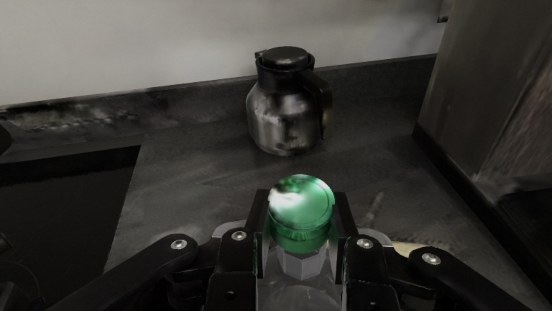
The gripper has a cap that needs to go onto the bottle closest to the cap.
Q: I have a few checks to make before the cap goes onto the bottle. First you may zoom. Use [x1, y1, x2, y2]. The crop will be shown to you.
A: [250, 150, 380, 280]
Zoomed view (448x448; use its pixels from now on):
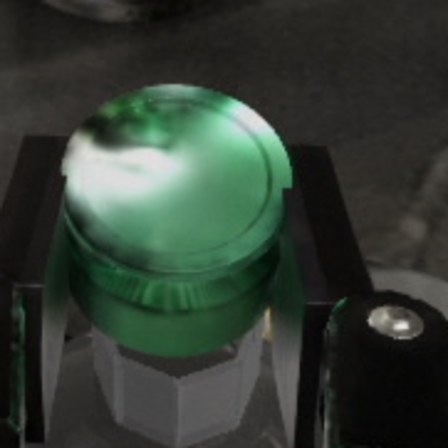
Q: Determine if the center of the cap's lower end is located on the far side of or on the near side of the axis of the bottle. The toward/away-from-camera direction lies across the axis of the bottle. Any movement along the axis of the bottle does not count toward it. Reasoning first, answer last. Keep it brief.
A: Bottom at (171, 255), bottle at (177, 308)
Gap along the axis ≈ 9.6 mm
Pushed straight on, it lands at (170, 297)
Its miss has a component of 11.5 px to the far side
Scale that way ≈ 5.79 px/mm
Offset = 11.5 / 5.79 = 2.0 mm
So: far side
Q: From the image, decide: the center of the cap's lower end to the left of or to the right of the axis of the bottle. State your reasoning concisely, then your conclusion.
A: Bottom at (171, 255), bottle at (177, 308)
Gap along the axis ≈ 9.6 mm
Pushed straight on, it lands at (170, 297)
Its miss has a component of 7.0 px left
Scale that way ≈ 6.89 px/mm
Offset = 7.0 / 6.89 = 1.0 mm
So: left
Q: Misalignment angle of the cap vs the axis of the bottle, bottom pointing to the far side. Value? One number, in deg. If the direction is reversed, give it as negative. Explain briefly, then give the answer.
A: If it were straight, the cap would be seen about 38° from end-on
It's seen about 32° from end-on
Its top leans 38 - 32 = 6° to the near side, so its bottom points to the far side
So: 6
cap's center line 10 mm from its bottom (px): (172, 215)
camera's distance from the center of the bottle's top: 15.3 cm
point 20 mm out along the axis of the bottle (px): (179, 218)
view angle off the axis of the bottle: 35 degrees
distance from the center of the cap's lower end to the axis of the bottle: 2.2 mm
